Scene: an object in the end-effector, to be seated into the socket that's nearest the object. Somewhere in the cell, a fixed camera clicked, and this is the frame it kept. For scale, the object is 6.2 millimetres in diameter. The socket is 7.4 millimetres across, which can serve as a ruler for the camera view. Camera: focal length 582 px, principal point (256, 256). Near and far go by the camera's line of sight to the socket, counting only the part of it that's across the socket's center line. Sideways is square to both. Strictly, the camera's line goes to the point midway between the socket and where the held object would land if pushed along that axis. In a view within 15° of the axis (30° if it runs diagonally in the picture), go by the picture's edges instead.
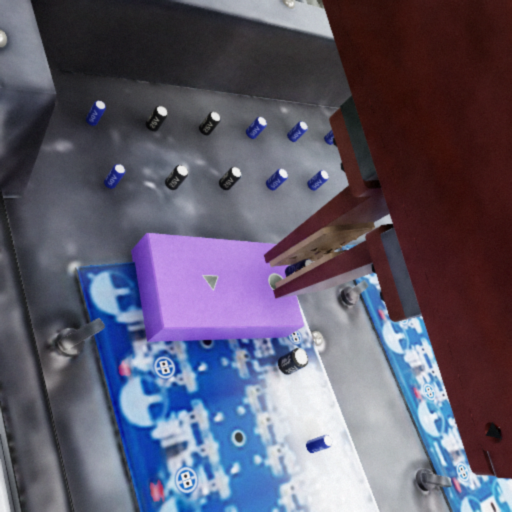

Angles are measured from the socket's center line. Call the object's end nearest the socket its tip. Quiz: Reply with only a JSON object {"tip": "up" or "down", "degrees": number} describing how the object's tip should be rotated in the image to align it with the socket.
{"tip": "down", "degrees": 9}
